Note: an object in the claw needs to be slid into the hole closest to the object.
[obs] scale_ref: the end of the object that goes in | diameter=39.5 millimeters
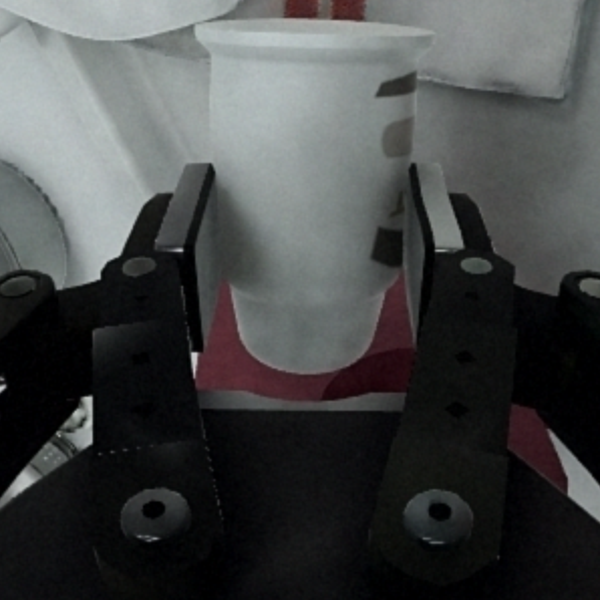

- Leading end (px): (305, 353)
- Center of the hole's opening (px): (402, 394)
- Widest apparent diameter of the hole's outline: 167 px
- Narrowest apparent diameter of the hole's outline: 100 px
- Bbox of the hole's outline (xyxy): [319, 347, 485, 449]
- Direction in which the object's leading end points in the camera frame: [-0.01, 0.88, 0.48]
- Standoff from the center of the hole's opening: 26 mm
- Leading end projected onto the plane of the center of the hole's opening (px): (327, 441)
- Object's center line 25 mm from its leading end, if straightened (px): (280, 253)
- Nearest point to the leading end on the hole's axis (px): (387, 306)
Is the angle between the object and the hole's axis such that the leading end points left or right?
Left
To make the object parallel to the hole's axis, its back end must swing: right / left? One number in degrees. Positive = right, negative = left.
-14
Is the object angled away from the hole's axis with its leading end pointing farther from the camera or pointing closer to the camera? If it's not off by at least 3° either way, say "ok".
Closer
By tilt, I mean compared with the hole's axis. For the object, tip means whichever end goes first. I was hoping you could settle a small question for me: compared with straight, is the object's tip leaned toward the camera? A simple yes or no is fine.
Yes
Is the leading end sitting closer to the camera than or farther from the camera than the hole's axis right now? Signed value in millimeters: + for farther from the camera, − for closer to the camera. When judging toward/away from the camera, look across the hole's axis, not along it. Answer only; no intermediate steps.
-13
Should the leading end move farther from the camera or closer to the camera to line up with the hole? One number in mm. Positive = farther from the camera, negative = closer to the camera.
13
